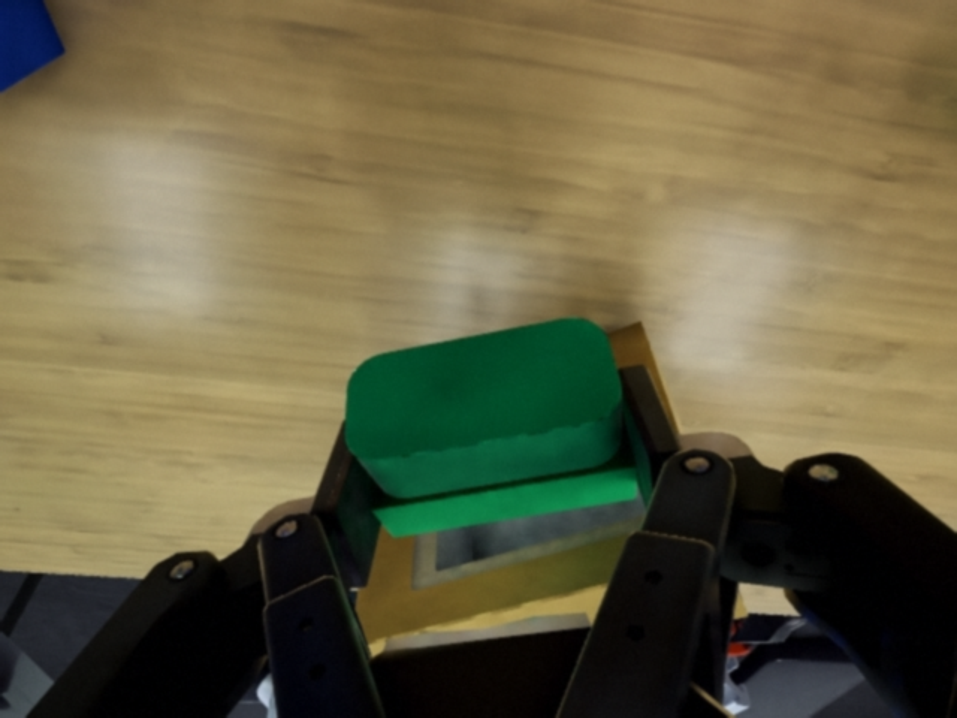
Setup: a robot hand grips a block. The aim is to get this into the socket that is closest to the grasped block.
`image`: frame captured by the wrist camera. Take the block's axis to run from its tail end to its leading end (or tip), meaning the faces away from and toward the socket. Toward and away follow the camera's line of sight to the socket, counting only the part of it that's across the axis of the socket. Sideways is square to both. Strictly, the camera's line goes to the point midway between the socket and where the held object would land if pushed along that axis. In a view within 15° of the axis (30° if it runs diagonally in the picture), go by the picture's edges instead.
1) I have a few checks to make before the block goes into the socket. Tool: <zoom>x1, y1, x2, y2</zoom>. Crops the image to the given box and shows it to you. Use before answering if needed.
<zoom>330, 320, 720, 710</zoom>
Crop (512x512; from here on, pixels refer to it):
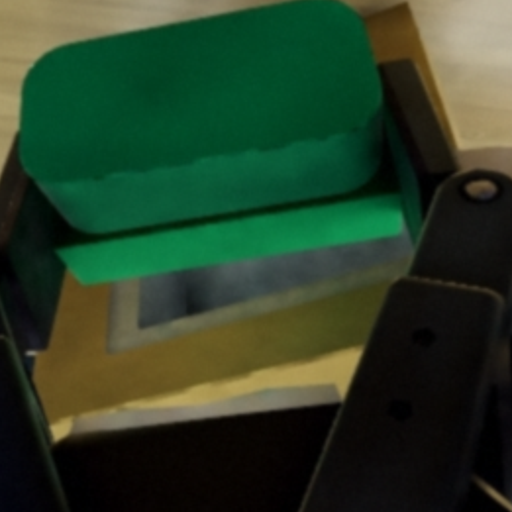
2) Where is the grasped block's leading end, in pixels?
(229, 187)
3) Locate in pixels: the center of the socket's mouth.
(266, 227)
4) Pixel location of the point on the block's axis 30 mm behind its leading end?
(202, 114)
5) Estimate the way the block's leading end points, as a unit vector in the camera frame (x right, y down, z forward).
[0.19, 0.57, 0.80]
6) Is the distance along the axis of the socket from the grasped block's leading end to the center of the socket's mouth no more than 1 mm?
no
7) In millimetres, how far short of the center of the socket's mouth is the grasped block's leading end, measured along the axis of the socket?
19.1 mm
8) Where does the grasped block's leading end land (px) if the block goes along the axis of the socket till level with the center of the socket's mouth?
(265, 235)
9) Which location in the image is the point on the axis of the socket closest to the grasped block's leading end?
(229, 180)
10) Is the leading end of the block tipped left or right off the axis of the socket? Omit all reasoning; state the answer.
left
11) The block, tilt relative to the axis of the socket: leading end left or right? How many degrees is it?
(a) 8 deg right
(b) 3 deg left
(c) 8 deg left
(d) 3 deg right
c
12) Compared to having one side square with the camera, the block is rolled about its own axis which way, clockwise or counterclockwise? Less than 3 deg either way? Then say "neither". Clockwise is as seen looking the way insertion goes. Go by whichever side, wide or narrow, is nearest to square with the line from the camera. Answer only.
clockwise
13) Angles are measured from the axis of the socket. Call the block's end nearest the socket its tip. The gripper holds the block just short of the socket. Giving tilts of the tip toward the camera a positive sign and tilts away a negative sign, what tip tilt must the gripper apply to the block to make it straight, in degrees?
+18°
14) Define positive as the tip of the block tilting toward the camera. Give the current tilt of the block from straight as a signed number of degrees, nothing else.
-18
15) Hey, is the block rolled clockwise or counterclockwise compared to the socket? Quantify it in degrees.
0 deg
